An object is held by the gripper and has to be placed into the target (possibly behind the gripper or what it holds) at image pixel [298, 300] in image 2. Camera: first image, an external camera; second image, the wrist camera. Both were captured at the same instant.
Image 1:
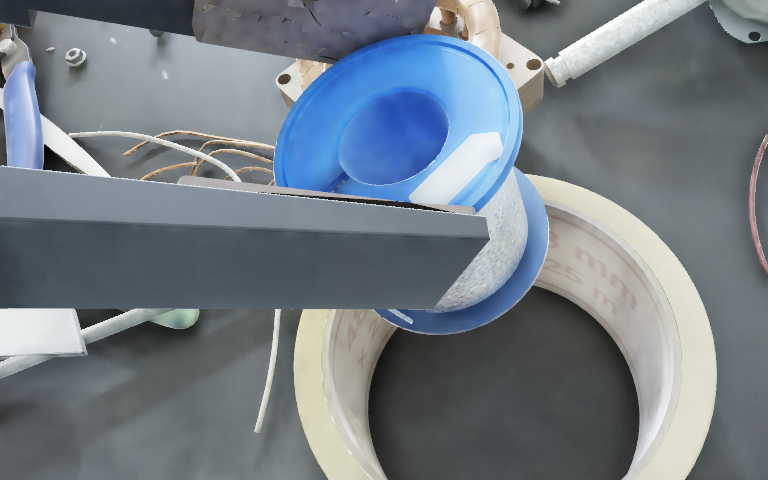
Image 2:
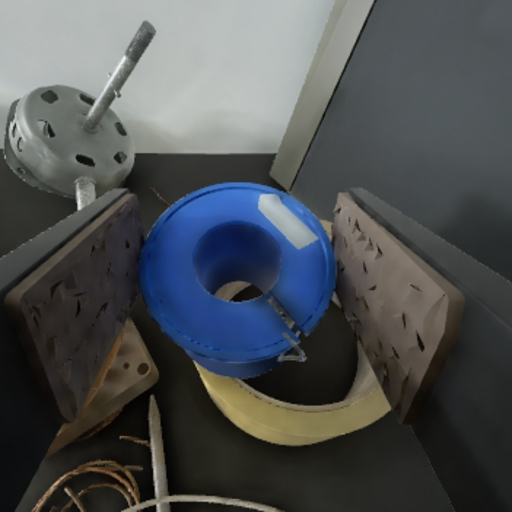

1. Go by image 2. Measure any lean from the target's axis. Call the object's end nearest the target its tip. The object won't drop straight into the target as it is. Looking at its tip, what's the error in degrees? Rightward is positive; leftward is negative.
-2°
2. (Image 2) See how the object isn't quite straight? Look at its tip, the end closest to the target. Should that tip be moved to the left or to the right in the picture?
Right
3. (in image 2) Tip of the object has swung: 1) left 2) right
1
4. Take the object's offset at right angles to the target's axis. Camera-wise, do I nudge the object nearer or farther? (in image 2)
farther
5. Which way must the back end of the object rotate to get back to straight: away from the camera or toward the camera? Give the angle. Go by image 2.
Away from the camera, 8°
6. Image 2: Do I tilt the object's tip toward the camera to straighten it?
Yes.
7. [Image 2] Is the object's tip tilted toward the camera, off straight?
No.
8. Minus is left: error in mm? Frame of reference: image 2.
-23 mm
